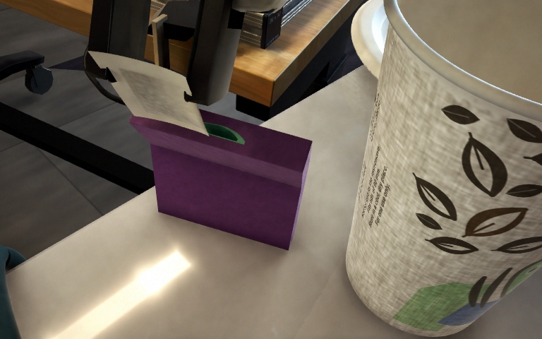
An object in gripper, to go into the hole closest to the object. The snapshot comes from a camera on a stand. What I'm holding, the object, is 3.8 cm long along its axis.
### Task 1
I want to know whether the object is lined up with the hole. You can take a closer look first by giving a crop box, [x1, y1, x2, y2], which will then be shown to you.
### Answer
[80, 0, 280, 200]
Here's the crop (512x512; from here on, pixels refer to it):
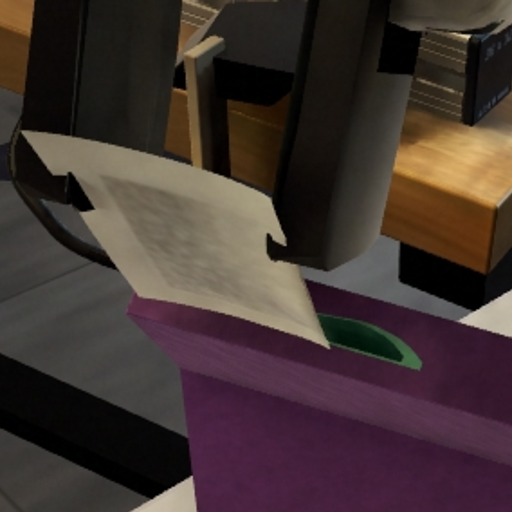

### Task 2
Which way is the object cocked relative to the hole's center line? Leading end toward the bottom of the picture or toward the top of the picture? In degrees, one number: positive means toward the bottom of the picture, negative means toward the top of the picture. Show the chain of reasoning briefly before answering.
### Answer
Leading end at (235, 320)
30 mm back along its center line: (169, 200)
If it were straight, that would be at (160, 220)
The difference has a component of 21.1 px toward the top of the picture
At about 8.85 px/mm, that's 21.1 / 8.85 = 2.4 mm
Its tail end leans asin(2.4 / 30) = 5° that way, so its leading end points toward the bottom of the picture
=> 5

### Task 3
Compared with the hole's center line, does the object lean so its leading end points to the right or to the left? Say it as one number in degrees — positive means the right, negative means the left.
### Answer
-1

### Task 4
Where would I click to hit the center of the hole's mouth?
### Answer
(305, 320)

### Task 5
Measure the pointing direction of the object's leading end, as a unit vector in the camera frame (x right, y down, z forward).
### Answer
[0.02, 0.32, 0.95]

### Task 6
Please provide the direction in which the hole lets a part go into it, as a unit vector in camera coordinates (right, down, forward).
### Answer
[0.05, 0.25, 0.97]

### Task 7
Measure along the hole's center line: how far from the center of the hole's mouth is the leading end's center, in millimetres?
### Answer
2.6 mm

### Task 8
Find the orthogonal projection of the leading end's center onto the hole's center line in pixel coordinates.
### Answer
(301, 313)

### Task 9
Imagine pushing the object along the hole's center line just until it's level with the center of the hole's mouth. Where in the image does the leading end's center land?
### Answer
(240, 327)

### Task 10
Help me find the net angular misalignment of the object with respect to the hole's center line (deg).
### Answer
5

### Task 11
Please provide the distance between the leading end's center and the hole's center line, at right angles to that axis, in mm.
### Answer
8.6
